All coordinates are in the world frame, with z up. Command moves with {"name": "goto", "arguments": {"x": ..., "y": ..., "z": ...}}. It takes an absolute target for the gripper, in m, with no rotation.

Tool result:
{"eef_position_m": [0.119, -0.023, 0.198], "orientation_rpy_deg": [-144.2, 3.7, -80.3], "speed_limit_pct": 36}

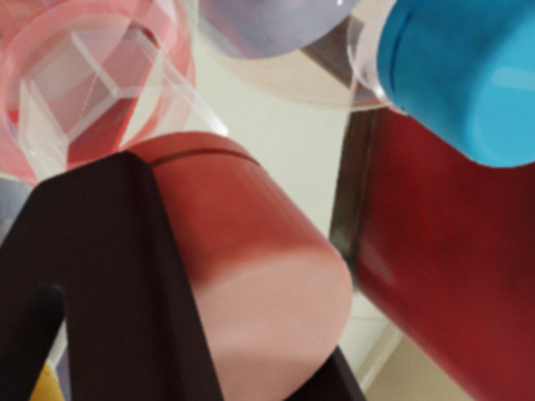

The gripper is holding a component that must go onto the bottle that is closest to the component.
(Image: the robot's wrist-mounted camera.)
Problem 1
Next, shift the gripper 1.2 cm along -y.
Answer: {"name": "goto", "arguments": {"x": 0.119, "y": -0.035, "z": 0.198}}
